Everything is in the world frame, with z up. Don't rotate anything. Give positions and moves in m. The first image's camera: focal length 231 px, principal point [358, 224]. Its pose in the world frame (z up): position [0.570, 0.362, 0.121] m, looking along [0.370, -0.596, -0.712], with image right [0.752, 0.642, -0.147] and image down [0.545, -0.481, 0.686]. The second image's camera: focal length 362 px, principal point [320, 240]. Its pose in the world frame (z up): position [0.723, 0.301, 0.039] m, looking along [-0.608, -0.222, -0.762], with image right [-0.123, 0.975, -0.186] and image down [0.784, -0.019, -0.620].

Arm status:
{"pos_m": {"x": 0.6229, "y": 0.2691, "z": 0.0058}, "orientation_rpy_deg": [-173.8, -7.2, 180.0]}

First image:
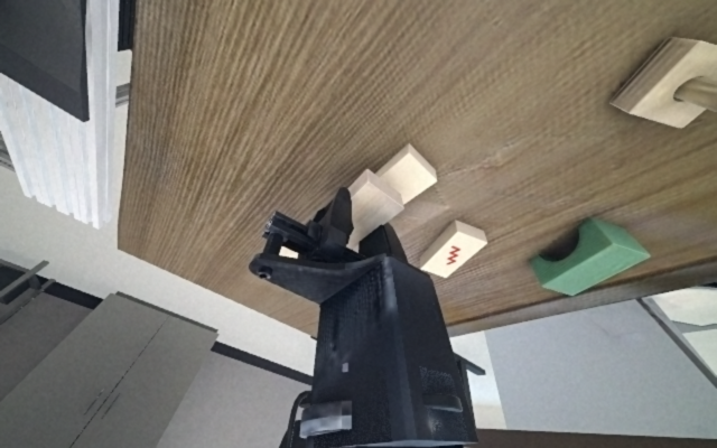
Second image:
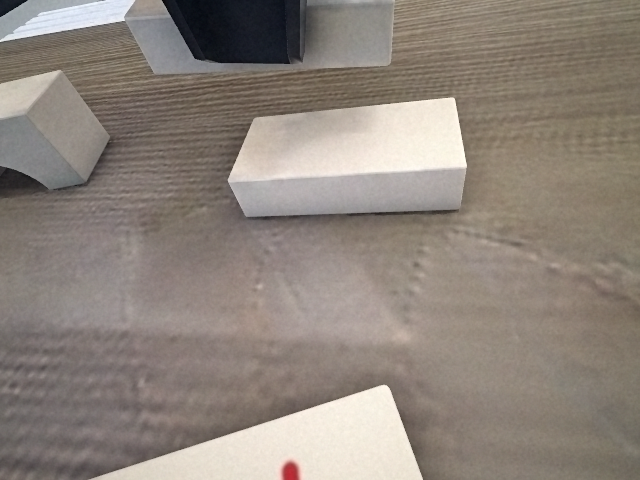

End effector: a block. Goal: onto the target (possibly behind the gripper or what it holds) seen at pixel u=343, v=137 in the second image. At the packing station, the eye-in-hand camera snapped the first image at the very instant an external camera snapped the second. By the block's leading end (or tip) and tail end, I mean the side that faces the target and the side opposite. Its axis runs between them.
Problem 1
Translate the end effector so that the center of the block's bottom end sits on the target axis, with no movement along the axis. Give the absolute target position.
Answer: {"x": 0.6403, "y": 0.2857, "z": 0.0058}
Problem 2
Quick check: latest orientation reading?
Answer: [-173.8, -7.2, 180.0]
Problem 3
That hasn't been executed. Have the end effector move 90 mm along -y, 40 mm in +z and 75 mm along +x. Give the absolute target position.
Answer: {"x": 0.6979, "y": 0.1791, "z": 0.0458}
